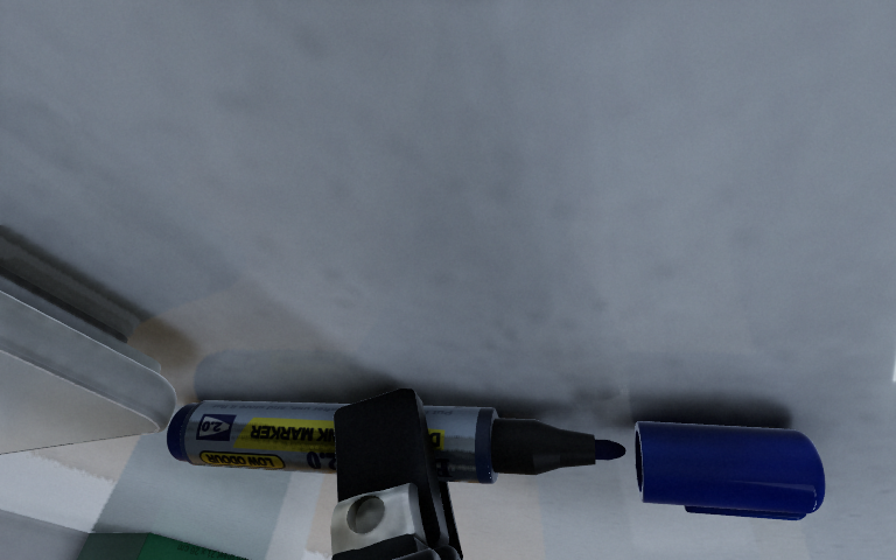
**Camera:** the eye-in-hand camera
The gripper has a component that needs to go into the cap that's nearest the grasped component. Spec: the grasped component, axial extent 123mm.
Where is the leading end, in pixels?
(626, 450)
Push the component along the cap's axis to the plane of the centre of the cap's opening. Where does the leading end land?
(638, 451)
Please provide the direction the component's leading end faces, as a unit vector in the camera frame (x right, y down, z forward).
[0.97, -0.04, -0.25]
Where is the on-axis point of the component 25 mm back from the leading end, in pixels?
(518, 446)
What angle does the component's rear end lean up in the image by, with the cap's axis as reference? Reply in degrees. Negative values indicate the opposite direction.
-1
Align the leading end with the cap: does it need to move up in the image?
No
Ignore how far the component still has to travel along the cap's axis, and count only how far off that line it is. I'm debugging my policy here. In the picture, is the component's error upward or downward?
Upward
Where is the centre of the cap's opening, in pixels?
(638, 460)
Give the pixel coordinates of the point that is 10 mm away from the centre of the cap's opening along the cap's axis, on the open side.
(593, 458)
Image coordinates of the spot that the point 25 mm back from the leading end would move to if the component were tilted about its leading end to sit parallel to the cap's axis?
(518, 444)
